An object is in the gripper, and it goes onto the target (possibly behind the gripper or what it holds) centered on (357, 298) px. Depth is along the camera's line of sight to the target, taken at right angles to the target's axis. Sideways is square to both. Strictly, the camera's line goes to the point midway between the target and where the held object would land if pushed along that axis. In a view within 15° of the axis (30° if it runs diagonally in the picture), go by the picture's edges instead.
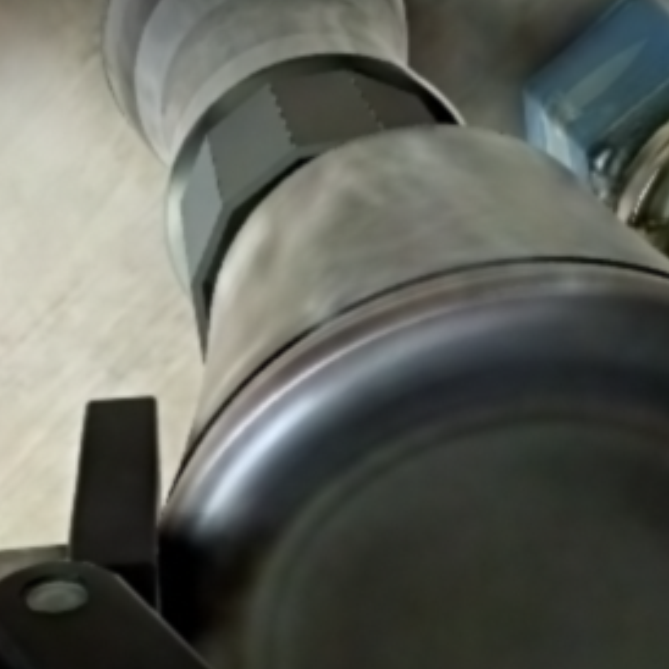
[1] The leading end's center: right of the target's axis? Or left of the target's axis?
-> right
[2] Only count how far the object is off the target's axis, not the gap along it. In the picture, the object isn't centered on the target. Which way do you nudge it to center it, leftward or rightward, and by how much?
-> Leftward, 5.4 mm
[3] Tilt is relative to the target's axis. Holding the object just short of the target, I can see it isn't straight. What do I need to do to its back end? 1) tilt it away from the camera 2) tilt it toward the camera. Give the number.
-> 2
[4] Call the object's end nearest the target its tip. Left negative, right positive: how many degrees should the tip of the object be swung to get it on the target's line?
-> -3.0°
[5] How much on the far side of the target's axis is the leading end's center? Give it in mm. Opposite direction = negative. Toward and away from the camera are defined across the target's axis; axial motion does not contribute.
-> -1.7
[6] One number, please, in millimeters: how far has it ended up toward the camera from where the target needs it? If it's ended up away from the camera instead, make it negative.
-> +1.7 mm
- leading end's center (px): (416, 320)
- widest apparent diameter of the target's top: 337 px
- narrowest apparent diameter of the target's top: 306 px
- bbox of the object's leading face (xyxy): [209, 121, 626, 493]
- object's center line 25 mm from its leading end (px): (452, 426)
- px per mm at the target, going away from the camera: 7.3
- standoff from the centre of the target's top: 18.2 mm
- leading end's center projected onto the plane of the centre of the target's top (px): (392, 269)
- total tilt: 5.4°
